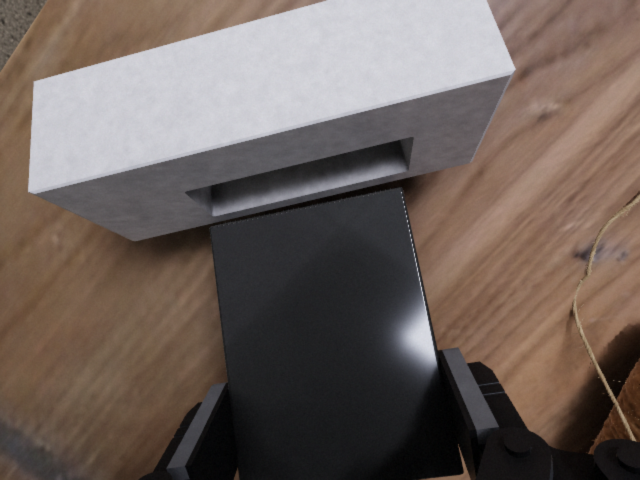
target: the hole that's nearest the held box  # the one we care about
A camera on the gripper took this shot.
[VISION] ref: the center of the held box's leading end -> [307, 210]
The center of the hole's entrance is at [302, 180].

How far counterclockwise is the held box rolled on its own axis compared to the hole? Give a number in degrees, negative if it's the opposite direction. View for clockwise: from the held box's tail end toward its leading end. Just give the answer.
2
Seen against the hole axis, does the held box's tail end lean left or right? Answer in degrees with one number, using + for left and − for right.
1
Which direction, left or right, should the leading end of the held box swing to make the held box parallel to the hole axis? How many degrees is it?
1° left
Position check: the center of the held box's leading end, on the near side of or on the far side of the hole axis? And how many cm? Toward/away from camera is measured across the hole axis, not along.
1.59 cm to the far side
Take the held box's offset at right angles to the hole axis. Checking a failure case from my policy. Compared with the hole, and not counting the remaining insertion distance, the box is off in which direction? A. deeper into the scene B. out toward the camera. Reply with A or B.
A
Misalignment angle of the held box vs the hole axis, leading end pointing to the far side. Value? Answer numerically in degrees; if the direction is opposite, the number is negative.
-8
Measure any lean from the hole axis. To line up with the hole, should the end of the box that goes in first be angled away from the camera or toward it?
away
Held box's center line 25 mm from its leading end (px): [318, 278]
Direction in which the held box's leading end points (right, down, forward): [-0.17, -0.97, 0.18]
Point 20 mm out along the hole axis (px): [313, 238]
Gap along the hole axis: 0.39 cm
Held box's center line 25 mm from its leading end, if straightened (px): [319, 277]
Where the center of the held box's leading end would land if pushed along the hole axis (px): [305, 200]
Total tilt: 8°
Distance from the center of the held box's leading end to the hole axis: 1.59 cm
